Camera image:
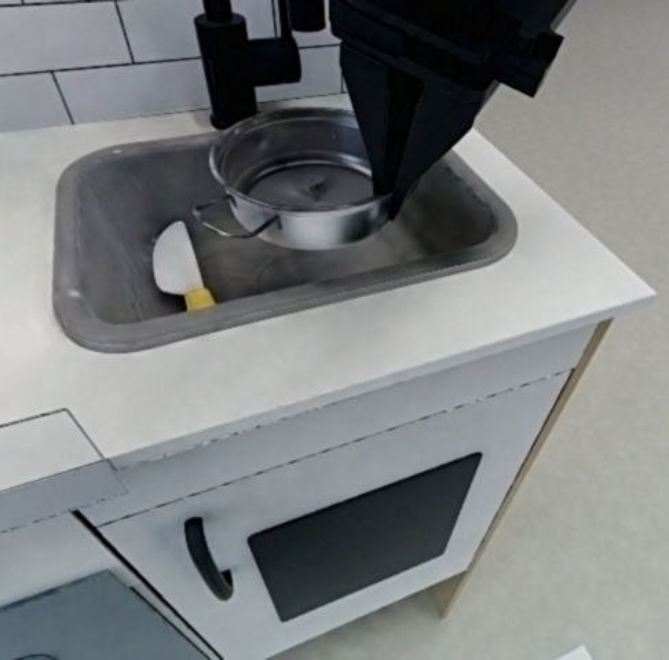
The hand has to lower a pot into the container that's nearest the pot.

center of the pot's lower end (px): (316, 203)
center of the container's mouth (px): (285, 191)
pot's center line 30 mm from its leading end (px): (313, 151)
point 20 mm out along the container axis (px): (281, 160)
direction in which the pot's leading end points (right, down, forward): [-0.05, 0.67, 0.74]
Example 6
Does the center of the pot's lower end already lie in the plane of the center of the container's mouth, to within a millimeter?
no
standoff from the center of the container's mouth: 10.5 mm
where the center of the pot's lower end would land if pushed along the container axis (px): (317, 219)
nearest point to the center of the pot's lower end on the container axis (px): (283, 175)
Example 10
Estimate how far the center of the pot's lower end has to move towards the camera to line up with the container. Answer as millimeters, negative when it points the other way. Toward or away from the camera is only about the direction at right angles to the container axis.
-30.0
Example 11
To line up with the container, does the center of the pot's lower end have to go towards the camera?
no
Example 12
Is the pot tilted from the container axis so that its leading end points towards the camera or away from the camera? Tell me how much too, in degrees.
away, 1 degree
